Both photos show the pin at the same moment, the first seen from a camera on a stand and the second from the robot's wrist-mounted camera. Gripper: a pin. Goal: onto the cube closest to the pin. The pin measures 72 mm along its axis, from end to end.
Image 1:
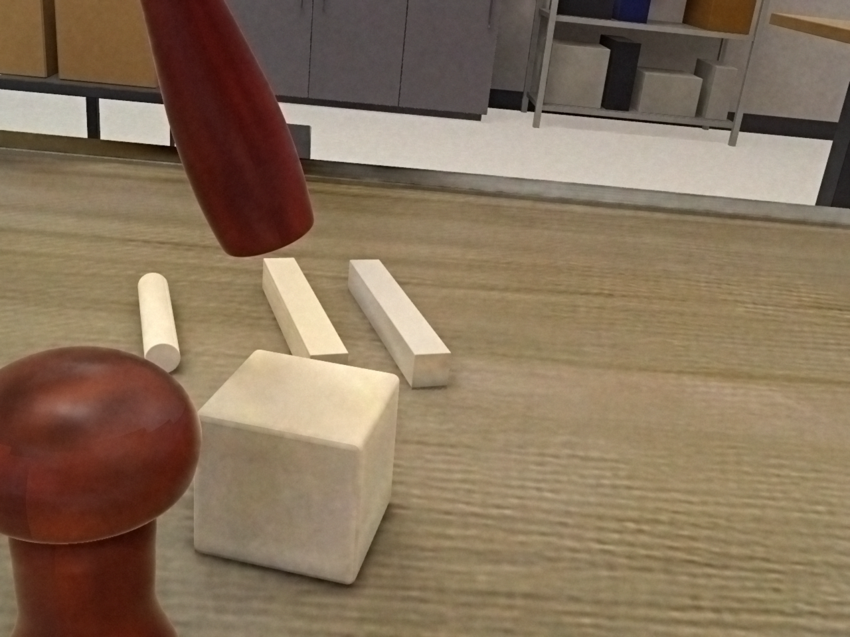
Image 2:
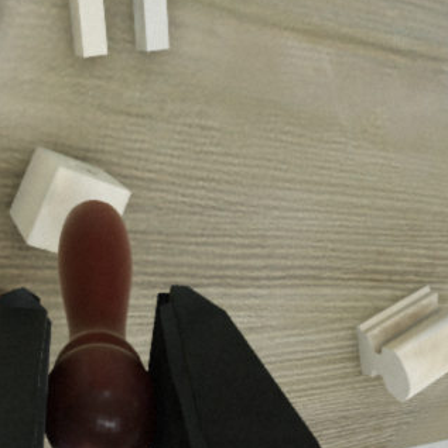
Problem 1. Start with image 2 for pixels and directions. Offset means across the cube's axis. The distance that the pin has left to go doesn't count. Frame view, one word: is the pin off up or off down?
up
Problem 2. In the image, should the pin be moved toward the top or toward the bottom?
Bottom
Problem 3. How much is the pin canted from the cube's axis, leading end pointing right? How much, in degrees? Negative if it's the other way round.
+21
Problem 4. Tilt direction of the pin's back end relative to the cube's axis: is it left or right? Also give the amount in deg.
Left, 21°
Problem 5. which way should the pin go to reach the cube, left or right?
right
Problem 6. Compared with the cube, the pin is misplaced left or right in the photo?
Left
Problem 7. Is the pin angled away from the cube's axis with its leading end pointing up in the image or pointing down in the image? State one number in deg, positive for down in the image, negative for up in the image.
-1
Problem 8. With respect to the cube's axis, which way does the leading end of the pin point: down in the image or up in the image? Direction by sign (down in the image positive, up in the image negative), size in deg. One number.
-1
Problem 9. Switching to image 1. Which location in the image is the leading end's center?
[269, 236]
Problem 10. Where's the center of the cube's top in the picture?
[303, 391]
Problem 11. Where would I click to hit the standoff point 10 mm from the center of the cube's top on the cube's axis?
[306, 341]
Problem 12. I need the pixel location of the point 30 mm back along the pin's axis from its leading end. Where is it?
[207, 70]
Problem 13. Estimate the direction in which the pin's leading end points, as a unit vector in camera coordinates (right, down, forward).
[0.26, 0.85, 0.46]
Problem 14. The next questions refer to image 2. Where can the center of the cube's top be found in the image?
[81, 218]
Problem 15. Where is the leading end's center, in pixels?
[93, 226]
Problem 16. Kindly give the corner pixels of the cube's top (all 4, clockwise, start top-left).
[60, 166], [133, 192], [101, 266], [26, 246]
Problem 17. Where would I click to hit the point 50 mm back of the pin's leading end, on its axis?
[97, 345]
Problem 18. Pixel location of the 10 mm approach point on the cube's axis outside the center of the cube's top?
[92, 230]
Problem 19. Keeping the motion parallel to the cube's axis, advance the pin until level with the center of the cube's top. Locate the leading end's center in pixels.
[64, 195]
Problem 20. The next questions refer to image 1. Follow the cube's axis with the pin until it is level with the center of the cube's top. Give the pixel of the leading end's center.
[265, 369]
